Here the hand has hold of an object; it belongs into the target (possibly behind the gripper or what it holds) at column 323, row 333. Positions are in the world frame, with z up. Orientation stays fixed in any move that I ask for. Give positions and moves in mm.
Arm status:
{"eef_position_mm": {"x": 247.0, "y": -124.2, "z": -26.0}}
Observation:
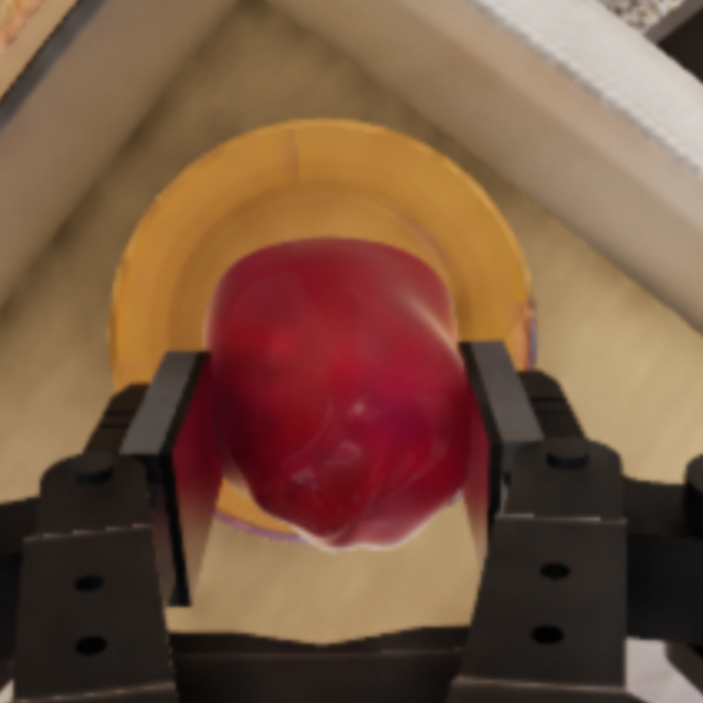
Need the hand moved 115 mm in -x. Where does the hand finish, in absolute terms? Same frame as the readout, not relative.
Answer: {"x": 132.0, "y": -124.2, "z": -26.0}
